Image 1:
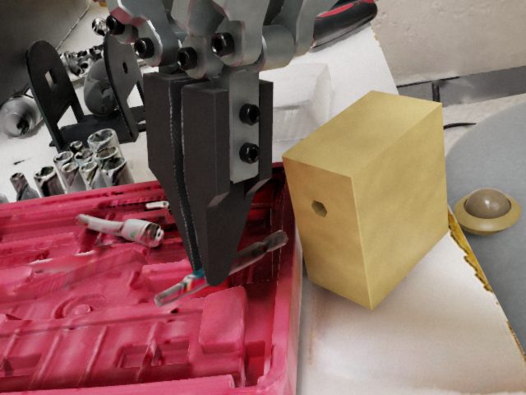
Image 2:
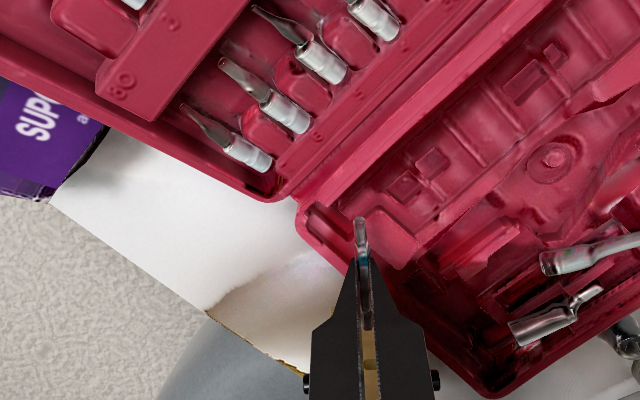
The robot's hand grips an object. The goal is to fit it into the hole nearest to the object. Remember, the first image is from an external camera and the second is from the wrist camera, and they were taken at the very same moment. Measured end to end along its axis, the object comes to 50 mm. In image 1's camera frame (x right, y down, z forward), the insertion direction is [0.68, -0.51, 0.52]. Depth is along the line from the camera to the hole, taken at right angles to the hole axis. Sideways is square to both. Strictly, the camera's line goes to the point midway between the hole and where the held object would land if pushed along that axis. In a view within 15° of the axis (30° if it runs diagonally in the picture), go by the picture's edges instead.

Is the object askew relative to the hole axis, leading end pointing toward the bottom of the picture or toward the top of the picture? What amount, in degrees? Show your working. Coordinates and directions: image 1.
Leading end at (283, 236)
50 mm back along its center line: (156, 301)
If it were straight, that would be at (166, 333)
The difference has a component of 30.8 px toward the top of the picture
At about 3.59 px/mm, that's 30.8 / 3.59 = 8.6 mm
Its tail end leans asin(8.6 / 50) = 10° that way, so its leading end points toward the bottom of the picture
Final answer: 10 degrees down
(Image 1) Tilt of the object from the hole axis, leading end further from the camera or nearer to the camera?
further
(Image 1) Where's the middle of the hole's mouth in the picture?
(319, 208)
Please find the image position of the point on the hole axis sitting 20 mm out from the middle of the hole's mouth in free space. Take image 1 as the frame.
(279, 241)
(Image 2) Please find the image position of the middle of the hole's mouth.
(370, 364)
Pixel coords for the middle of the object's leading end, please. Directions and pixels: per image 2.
(367, 326)
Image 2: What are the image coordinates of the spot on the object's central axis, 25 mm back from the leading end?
(364, 277)
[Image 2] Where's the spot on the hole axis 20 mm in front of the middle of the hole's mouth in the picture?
(367, 321)
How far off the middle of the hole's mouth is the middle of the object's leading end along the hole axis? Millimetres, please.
18.0 mm
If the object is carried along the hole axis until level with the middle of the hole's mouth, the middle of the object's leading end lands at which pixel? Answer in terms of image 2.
(370, 365)
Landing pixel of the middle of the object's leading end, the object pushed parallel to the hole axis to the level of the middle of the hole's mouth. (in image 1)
(319, 207)
